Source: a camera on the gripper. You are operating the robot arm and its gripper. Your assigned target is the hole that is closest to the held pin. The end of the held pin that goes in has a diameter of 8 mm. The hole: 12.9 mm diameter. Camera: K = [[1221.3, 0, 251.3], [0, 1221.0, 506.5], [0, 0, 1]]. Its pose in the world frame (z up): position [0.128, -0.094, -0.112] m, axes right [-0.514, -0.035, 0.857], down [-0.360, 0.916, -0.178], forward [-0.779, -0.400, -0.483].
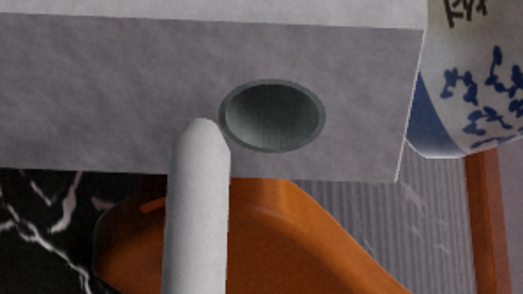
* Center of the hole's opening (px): (272, 117)
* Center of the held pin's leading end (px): (200, 127)
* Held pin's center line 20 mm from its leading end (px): (194, 261)
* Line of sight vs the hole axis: 49 degrees
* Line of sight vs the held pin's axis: 54 degrees
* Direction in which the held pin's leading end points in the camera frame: [0.03, -0.95, 0.33]
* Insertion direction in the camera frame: [0.04, -0.92, 0.40]
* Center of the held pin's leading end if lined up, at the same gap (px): (270, 155)
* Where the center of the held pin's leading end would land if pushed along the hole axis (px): (203, 89)
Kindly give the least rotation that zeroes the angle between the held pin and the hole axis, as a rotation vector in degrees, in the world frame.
[2, 0, -4]
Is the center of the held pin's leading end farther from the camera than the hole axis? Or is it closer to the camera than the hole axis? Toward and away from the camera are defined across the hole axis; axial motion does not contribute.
Closer
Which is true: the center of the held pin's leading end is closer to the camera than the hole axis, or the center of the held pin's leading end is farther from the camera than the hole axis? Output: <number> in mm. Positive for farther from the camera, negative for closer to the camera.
-5
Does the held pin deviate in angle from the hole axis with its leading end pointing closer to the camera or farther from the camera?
Closer
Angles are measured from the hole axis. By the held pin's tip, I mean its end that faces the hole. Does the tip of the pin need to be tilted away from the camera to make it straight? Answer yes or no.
yes
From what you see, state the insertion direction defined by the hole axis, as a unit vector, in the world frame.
[0.00, -1.00, 0.00]
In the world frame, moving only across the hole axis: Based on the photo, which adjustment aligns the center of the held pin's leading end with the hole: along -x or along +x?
-x
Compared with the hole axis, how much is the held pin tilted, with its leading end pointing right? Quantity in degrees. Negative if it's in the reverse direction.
-1
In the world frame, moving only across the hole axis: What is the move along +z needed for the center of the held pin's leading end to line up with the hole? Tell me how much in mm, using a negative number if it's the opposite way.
5
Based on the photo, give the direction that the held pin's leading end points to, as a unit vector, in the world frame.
[0.07, -1.00, 0.03]
